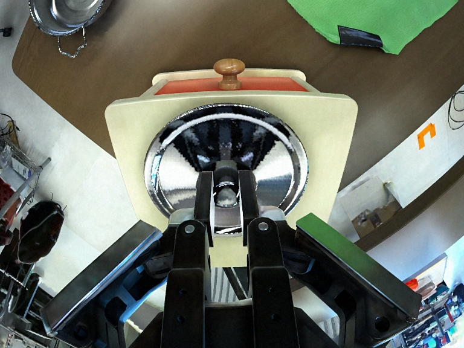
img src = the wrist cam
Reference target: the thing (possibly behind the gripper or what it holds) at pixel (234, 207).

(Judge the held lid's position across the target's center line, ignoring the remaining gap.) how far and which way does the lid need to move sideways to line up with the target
8 mm right
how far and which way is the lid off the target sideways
8 mm left
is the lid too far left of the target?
yes
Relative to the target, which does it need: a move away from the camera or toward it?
away
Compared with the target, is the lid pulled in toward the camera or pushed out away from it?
Pulled in
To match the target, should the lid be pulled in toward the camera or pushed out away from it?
Pushed out
